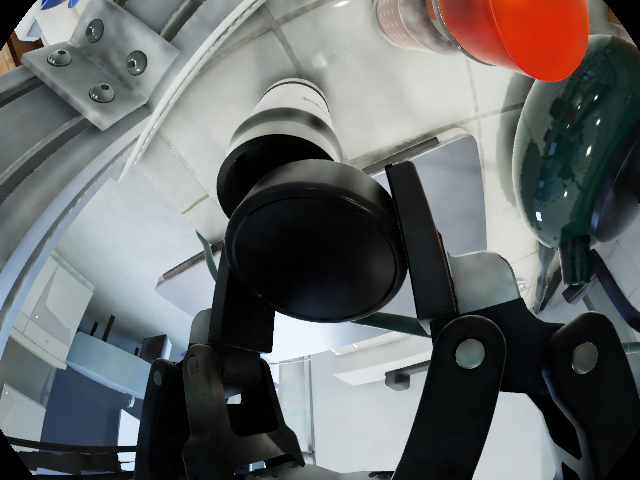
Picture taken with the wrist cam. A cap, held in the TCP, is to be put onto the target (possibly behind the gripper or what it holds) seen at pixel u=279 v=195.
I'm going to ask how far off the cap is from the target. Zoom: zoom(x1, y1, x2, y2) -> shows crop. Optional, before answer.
zoom(140, 0, 520, 380)
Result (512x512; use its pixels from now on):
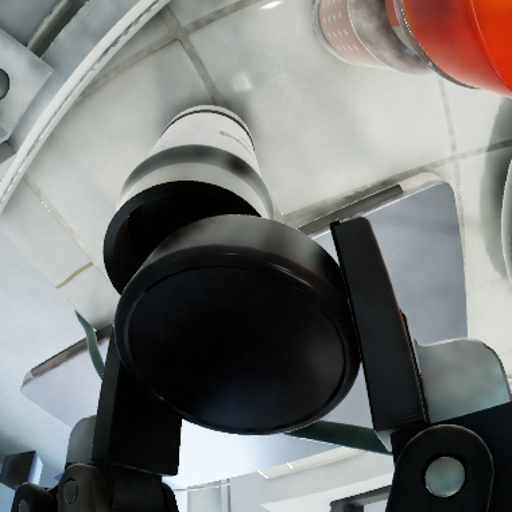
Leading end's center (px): (242, 318)
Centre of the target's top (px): (187, 263)
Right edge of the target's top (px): (275, 267)
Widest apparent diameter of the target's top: 174 px
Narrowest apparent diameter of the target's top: 145 px
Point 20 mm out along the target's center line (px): (178, 324)
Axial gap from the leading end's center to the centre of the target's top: 13.9 mm
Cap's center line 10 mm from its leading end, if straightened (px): (244, 355)
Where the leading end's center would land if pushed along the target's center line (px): (240, 278)
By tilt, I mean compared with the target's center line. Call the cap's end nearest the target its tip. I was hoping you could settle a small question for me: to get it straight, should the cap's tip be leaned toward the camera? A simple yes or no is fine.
Yes
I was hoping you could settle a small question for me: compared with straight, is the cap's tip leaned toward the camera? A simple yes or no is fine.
No
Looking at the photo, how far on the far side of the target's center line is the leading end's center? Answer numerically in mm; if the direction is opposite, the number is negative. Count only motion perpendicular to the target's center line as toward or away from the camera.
3.6
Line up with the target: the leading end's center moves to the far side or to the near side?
Near side
